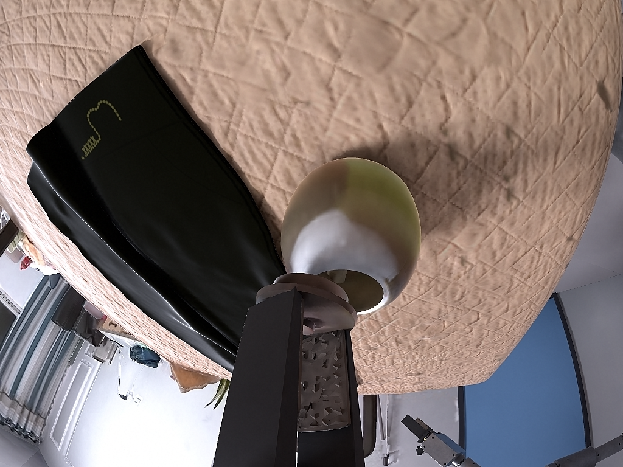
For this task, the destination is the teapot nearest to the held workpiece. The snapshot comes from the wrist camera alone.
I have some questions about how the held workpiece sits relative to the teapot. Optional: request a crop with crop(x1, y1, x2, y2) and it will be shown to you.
crop(210, 150, 430, 370)
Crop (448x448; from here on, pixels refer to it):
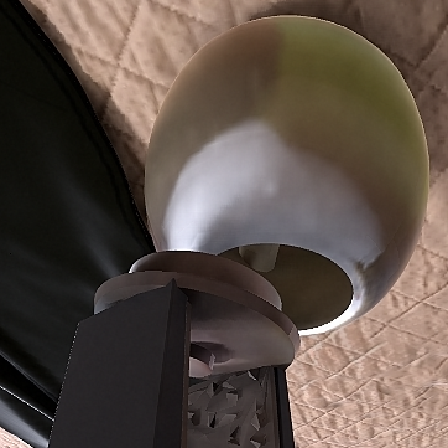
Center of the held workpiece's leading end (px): (203, 296)
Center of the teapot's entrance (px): (275, 292)
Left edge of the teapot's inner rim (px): (197, 280)
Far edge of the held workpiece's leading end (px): (202, 330)
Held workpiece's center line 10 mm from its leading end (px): (193, 335)
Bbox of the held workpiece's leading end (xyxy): [128, 250, 281, 333]
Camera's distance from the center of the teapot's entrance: 14.0 cm
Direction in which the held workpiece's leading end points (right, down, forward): [0.21, -0.71, 0.67]
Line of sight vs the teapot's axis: 56°
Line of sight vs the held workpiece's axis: 61°
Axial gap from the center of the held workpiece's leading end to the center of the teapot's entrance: 12 mm
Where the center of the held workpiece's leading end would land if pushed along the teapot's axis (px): (212, 256)
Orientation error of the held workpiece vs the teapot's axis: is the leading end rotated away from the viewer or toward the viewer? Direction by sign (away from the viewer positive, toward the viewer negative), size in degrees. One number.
-3
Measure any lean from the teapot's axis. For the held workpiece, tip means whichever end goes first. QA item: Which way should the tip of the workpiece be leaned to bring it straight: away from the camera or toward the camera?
The tip should be leaned 3° away from the camera.
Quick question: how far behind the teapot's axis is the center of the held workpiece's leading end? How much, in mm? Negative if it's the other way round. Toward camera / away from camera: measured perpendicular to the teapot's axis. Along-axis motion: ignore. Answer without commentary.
-11
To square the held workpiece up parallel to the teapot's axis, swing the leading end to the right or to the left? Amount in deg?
Left, 2°
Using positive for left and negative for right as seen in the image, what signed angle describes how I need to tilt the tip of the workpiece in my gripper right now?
2°
